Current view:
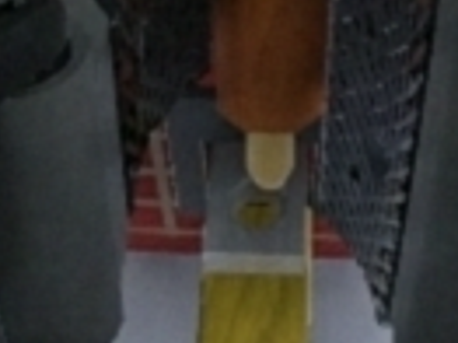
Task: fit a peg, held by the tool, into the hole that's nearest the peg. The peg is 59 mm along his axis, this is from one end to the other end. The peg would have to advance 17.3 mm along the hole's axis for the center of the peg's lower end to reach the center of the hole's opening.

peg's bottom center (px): (269, 181)
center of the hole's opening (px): (256, 204)
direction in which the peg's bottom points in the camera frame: [-0.01, 0.78, 0.62]
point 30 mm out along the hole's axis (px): (256, 93)
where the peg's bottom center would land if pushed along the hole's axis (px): (268, 237)
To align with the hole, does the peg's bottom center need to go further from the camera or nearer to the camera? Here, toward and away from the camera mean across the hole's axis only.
further
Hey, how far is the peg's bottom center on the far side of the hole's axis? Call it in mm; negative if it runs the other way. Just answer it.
-6
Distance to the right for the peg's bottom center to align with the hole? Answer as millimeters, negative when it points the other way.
-2
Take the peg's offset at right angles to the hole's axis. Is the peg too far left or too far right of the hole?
right
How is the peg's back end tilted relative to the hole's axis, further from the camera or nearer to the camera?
further
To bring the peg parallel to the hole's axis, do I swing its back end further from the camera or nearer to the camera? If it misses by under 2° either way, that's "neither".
nearer
